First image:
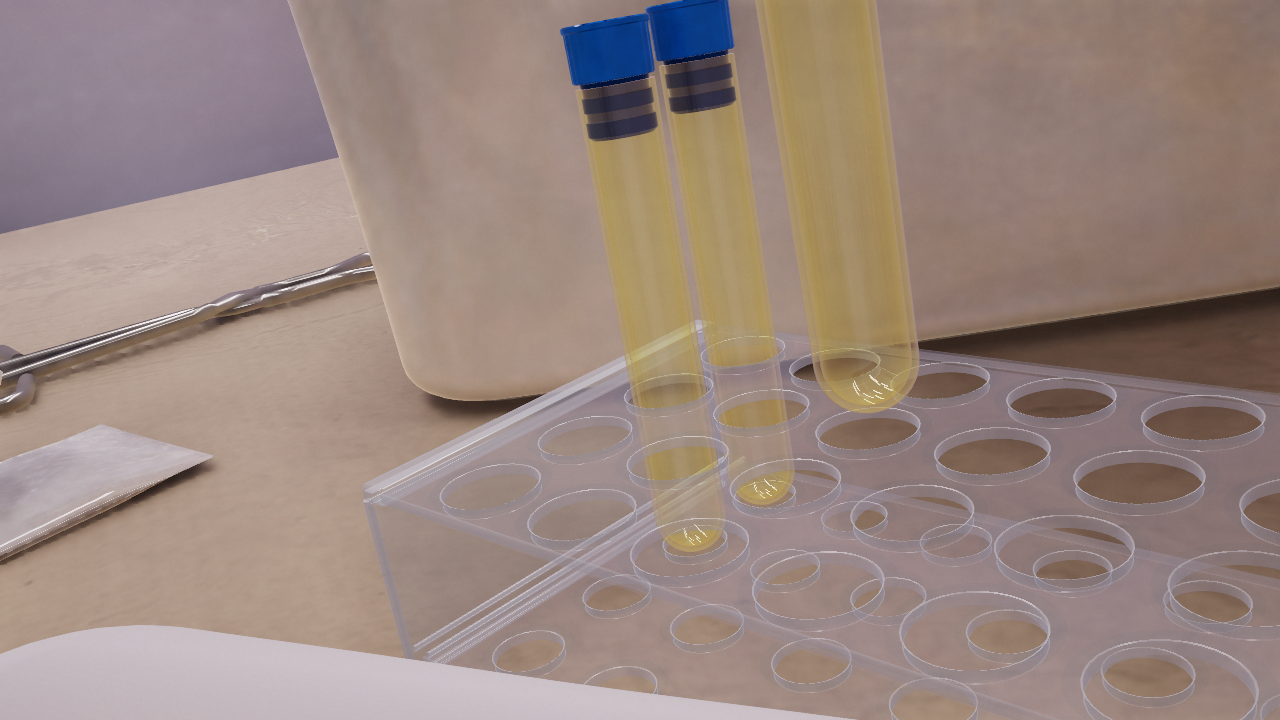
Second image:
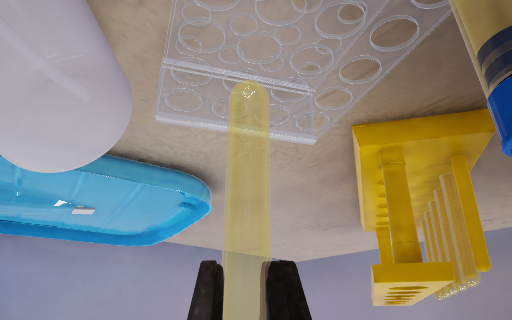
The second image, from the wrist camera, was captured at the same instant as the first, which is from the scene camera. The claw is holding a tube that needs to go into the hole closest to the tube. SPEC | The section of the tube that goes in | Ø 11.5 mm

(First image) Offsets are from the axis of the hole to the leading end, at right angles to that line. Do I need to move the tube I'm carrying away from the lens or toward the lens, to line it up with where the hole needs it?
I need to move it away from the lens.

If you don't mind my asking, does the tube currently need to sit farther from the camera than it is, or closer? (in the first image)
farther

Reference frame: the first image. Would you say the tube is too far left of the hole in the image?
Yes
